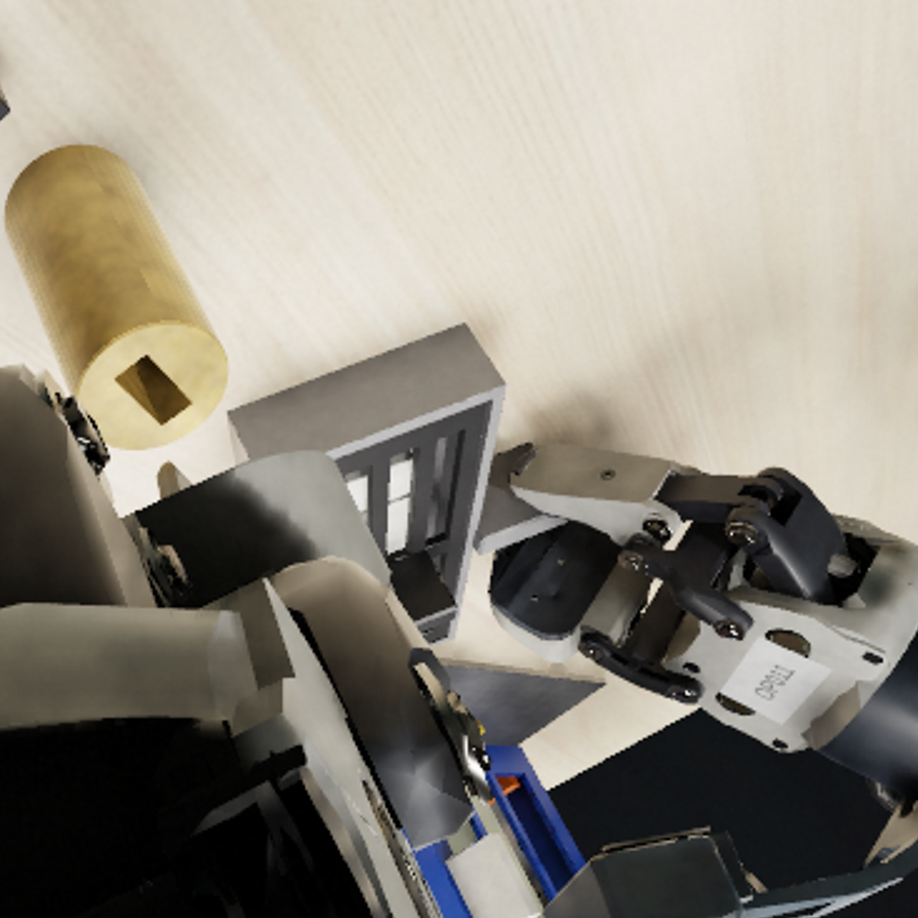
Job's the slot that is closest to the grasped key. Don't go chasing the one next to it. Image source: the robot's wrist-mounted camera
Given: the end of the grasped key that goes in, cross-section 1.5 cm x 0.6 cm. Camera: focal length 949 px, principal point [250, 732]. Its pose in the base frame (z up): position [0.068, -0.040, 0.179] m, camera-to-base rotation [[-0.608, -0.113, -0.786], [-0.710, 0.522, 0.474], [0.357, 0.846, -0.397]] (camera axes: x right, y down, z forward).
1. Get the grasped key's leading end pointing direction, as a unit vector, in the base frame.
[-0.15, -0.09, -0.98]

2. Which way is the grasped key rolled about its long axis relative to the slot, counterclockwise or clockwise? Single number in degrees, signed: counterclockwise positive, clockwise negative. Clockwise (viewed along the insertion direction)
+1

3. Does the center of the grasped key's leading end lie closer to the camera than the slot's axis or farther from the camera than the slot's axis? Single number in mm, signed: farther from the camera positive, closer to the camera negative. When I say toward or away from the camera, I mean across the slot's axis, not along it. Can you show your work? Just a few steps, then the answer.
Leading end at [180, 476], slot at [154, 391]
Gap along the axis ≈ 17.0 mm
Pushed straight in, it lands at [150, 409]
Its miss has a component of 14.3 px farther from the camera
Scale that way ≈ 3.94 px/mm
Offset = 14.3 / 3.94 = 3.6 mm
Answer: +3.6

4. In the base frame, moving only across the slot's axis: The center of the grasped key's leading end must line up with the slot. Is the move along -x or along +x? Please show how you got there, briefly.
Move right ≈ 2.1 mm, along [-0.47, -0.88, 0.00]
Move farther from the camera ≈ -3.6 mm, along [-0.88, 0.47, 0.00]
x: 2.1 × -0.47 + -3.6 × -0.88 = 2.2 mm
Answer: +x

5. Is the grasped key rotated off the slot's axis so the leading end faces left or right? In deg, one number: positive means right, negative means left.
+9

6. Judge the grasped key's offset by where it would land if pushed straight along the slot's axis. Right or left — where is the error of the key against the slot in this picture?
Left

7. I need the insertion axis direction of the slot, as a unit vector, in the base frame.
[0.00, 0.00, -1.00]

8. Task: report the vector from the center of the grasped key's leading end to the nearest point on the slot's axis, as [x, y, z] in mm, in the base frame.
[2.2, -3.5, 0.0]
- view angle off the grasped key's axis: 47°
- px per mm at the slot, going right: 5.5
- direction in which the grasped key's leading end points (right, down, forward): [-0.20, -0.86, 0.47]
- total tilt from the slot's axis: 10°
